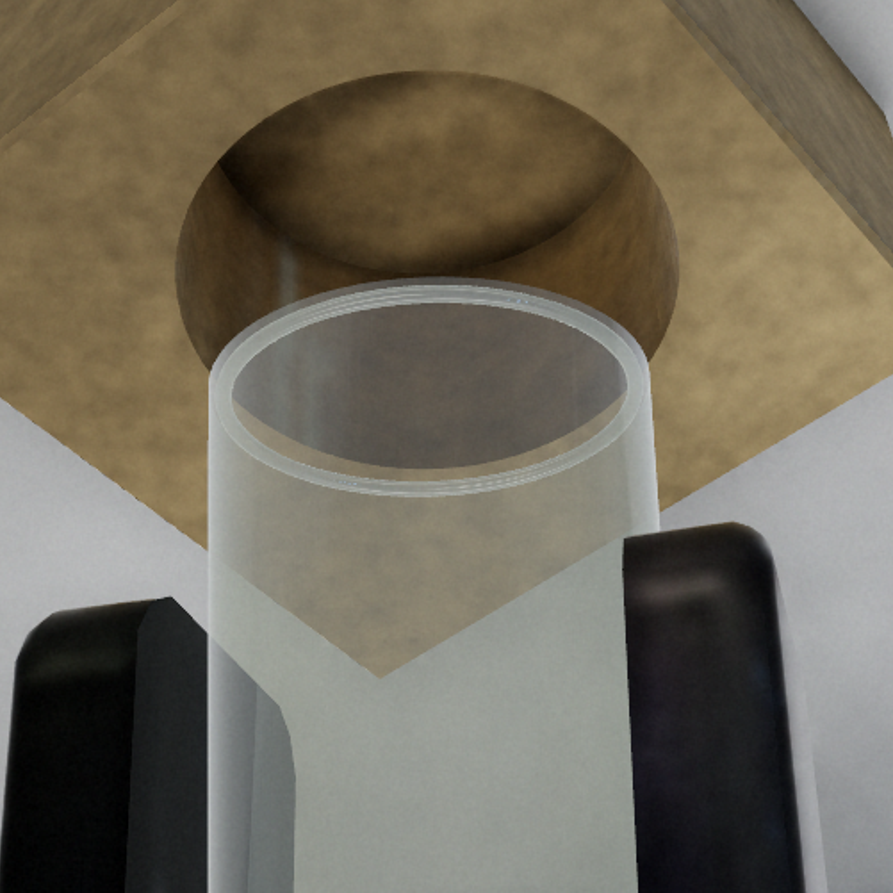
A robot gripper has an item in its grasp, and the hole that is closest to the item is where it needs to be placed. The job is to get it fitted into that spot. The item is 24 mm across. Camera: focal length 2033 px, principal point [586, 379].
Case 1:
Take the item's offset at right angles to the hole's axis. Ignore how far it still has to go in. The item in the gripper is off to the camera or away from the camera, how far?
Away from the camera, 3 mm.
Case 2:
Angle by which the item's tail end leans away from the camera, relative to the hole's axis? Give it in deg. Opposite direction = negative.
+21
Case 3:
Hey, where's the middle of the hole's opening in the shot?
[430, 285]
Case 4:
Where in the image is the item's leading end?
[430, 391]
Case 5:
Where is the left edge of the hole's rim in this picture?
[176, 294]
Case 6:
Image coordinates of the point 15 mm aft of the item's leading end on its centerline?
[439, 649]
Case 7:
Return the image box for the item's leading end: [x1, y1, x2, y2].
[208, 276, 647, 487]
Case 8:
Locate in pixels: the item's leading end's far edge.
[434, 486]
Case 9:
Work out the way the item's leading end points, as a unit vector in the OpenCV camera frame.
[-0.07, -0.88, 0.48]
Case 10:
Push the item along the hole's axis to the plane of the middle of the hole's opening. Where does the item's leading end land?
[428, 329]
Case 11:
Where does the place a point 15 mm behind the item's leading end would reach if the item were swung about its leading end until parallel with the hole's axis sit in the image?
[438, 591]
